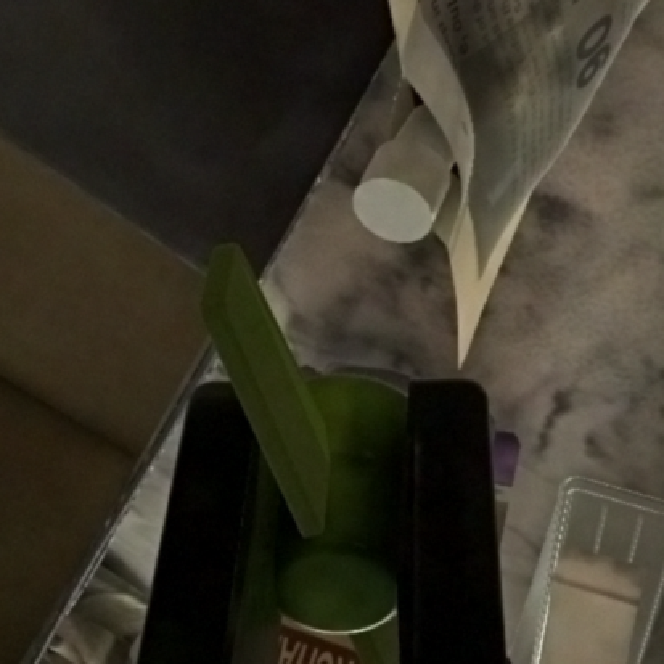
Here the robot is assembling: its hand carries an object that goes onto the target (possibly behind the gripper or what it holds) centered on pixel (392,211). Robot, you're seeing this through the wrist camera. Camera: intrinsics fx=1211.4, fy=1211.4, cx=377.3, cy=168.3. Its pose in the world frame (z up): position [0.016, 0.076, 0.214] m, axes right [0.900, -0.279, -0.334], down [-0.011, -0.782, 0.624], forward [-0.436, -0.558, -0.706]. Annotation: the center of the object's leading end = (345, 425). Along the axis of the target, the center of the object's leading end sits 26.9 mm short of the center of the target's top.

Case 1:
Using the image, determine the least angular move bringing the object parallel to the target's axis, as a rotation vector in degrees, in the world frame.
[3, -19, 0]
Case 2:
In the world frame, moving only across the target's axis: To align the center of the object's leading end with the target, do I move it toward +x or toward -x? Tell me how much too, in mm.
-x, 3 mm
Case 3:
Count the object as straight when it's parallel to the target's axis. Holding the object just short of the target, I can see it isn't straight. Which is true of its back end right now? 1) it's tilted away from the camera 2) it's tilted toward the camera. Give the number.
2
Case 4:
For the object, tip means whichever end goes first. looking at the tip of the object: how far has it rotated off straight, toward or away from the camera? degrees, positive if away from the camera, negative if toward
+14°
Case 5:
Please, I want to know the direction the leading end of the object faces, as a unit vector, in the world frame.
[-0.33, -0.05, -0.94]
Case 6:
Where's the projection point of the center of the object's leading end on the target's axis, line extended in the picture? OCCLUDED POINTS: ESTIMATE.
(305, 385)
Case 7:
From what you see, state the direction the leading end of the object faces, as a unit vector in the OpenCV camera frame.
[0.03, -0.55, 0.84]
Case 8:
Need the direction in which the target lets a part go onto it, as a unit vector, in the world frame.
[0.00, 0.00, -1.00]
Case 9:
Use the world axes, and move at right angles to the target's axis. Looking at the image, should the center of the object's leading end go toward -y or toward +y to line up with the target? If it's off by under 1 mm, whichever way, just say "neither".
+y
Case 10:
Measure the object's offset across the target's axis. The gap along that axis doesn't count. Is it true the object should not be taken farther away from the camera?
Yes
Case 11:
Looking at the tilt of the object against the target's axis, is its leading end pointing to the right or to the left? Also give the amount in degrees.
left, 14 deg
